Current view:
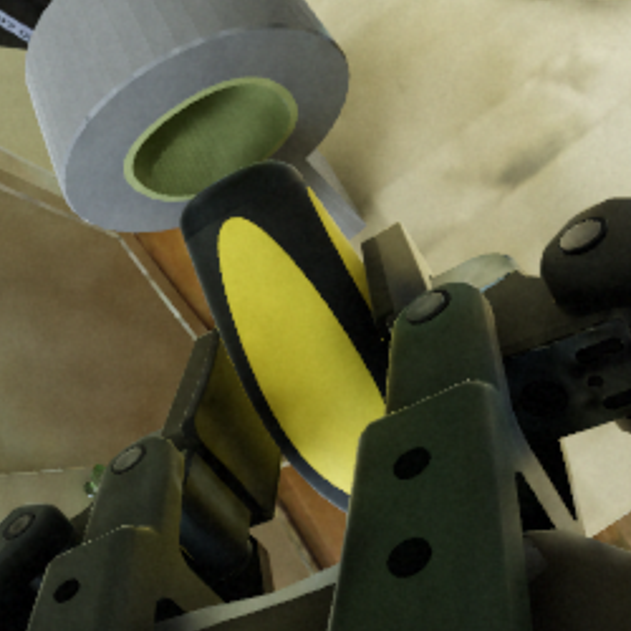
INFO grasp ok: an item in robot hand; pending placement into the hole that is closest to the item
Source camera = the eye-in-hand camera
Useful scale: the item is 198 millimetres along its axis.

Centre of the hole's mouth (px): (214, 144)
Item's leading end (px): (228, 179)
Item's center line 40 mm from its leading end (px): (336, 379)
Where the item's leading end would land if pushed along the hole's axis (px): (221, 165)
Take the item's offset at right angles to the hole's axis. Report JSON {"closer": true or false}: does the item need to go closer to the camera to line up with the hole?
{"closer": true}
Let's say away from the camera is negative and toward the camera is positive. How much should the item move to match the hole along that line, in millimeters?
+8 mm
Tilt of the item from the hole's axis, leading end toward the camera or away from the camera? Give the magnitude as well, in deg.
Toward, 15.6°
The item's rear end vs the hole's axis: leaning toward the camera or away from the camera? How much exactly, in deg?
Away, 15.6°
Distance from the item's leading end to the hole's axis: 8 mm
